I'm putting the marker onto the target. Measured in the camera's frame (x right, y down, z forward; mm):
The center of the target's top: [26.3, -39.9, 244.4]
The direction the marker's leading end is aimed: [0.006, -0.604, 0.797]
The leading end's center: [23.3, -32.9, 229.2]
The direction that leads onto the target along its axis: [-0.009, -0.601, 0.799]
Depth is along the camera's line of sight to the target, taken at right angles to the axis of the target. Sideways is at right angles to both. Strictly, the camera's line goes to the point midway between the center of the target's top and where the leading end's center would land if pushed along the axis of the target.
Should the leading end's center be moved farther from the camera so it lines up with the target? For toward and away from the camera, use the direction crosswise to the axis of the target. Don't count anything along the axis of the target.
yes
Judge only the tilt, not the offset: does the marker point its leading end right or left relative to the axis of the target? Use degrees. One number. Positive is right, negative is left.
1
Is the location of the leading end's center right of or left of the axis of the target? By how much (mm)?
left, 2.2 mm
